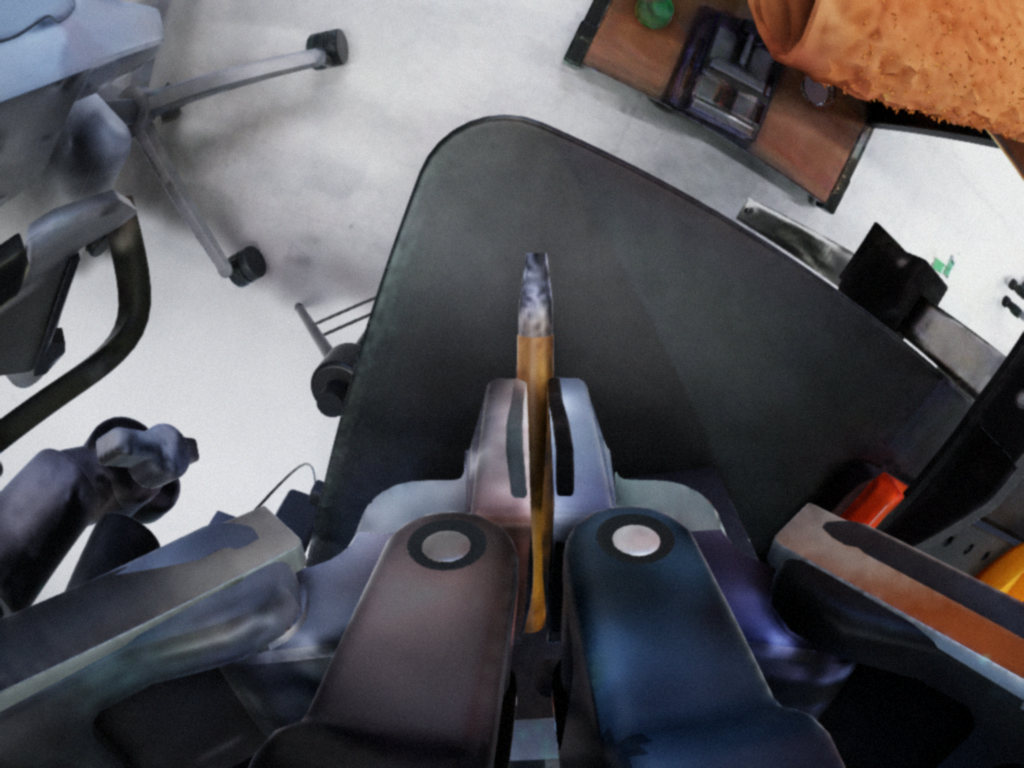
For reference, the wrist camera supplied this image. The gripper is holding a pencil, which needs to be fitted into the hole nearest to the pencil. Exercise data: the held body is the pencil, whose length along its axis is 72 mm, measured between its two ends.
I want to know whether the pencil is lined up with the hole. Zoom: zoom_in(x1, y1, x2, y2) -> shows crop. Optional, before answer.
zoom_in(420, 470, 680, 730)
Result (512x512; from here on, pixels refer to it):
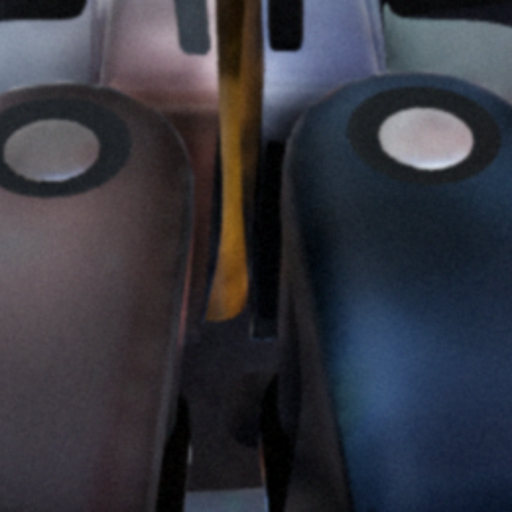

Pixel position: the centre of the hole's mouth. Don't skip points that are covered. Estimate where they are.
(268, 408)

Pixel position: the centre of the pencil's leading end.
(216, 306)

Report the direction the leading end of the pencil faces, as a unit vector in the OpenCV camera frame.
[0.00, 0.97, 0.26]

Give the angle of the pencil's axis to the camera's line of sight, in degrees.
48°

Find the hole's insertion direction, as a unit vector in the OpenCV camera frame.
[0.14, 0.87, 0.47]

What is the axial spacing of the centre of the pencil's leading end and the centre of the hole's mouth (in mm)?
9.3 mm

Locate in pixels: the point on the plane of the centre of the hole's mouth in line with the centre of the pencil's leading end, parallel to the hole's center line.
(225, 351)

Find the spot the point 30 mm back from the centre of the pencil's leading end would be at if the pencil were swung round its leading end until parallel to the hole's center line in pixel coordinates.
(175, 109)

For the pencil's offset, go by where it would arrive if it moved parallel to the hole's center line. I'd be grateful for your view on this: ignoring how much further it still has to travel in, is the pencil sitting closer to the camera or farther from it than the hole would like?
farther

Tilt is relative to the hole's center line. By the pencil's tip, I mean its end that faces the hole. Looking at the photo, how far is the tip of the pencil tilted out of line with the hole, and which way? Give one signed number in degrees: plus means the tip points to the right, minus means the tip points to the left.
-9°

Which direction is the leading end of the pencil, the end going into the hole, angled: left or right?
left

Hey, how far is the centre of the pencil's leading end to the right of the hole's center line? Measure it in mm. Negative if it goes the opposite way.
-3.3

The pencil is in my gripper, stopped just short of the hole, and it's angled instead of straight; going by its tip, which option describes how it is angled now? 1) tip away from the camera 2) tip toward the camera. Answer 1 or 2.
2
